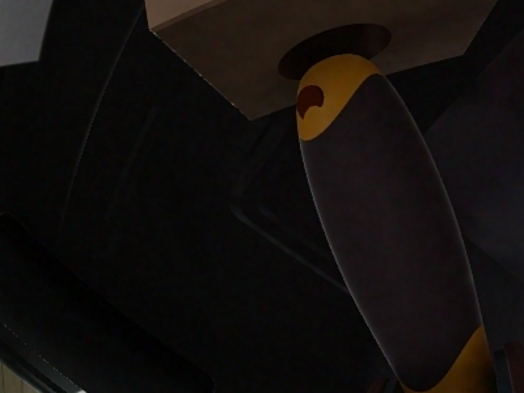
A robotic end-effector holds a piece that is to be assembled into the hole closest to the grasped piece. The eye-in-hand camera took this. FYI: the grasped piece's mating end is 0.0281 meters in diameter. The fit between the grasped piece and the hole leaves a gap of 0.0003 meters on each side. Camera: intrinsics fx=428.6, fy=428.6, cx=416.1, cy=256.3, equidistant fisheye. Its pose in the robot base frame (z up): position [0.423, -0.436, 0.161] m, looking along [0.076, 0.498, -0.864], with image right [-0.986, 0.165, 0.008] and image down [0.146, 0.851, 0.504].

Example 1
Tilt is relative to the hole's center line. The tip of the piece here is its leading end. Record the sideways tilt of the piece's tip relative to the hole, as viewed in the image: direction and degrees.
Left, 1.8°

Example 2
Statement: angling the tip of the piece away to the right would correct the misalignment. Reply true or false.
true

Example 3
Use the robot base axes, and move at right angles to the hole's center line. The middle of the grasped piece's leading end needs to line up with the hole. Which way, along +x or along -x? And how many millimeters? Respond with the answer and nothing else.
-x, 2 mm

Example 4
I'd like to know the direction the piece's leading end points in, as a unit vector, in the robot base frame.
[0.20, -0.90, -0.38]

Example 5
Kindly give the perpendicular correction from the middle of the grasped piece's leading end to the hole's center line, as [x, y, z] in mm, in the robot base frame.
[-2.1, -0.9, 1.3]

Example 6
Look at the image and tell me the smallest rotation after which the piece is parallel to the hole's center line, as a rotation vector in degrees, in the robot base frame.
[0, 1, -2]

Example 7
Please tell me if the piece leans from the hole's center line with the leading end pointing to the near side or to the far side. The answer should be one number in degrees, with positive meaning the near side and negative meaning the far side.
-0.5

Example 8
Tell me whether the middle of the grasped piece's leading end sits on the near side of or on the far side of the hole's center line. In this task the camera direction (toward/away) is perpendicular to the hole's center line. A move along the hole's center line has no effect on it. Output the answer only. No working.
far side

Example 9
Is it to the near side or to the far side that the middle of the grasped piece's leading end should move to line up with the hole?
near side
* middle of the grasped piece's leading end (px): (330, 64)
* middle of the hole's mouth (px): (335, 53)
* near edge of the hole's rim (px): (327, 29)
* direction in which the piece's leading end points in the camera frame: [-0.35, -0.93, -0.11]
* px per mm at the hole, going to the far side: 1.5
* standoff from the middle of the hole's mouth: 2 mm
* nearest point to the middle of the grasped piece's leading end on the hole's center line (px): (336, 59)
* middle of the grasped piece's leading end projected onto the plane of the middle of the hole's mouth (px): (328, 58)
